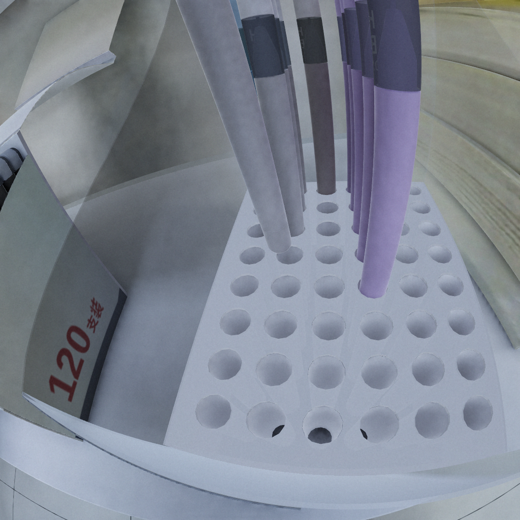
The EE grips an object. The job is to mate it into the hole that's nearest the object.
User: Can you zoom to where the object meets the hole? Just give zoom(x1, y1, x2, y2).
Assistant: zoom(200, 160, 330, 290)
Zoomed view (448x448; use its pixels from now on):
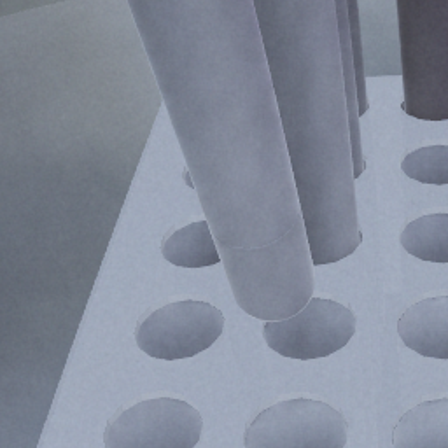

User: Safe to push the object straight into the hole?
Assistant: Not yet. Tilt the object's top 3° to the right and 12° further from the camera, pivoting on its bottom. Shift the object 2.8 mm to the right and 3.4 mm nearer to the camera. Then slide it straight in.

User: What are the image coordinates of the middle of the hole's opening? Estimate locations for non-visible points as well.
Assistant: (309, 324)

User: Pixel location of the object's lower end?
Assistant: (276, 291)

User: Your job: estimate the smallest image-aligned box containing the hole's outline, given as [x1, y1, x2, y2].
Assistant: [262, 291, 356, 359]

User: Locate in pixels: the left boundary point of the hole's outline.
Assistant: (261, 332)

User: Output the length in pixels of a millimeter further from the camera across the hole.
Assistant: 7.0

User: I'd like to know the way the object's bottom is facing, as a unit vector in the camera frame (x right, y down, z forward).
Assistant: [0.22, 0.51, 0.83]

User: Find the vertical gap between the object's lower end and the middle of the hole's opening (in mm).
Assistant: 2.0 mm

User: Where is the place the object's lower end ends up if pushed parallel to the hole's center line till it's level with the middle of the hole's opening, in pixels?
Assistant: (278, 305)

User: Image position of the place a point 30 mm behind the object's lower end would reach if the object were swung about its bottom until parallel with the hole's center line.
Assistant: (225, 29)
